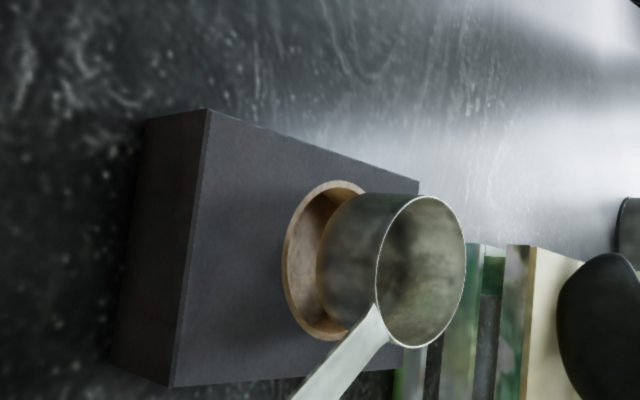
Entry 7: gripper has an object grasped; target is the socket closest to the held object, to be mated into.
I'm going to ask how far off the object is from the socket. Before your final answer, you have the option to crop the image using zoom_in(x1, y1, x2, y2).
zoom_in(200, 150, 450, 400)
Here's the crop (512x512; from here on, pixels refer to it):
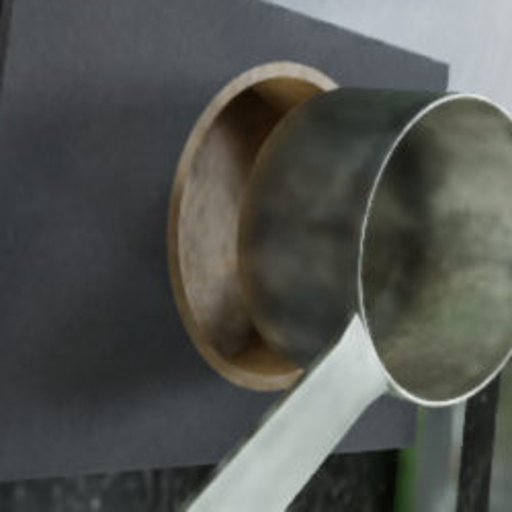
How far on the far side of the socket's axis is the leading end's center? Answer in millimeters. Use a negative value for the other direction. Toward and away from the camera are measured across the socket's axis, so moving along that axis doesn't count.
0.9
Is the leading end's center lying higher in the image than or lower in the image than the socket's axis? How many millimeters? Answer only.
0.3 mm higher
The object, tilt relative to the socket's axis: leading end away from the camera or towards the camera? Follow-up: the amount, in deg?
3° away
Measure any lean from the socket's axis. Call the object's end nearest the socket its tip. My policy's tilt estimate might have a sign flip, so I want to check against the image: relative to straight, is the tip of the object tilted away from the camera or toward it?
The tip is tilted away from the camera.
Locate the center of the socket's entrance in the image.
(285, 225)
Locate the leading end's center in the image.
(328, 227)
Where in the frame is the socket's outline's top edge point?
(299, 77)
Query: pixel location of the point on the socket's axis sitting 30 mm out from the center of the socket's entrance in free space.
(453, 241)
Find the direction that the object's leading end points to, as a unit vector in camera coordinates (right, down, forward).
[-0.69, -0.05, 0.72]
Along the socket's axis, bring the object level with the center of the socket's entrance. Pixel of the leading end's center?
(289, 223)
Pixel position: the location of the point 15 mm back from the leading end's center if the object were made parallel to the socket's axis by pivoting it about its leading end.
(411, 234)
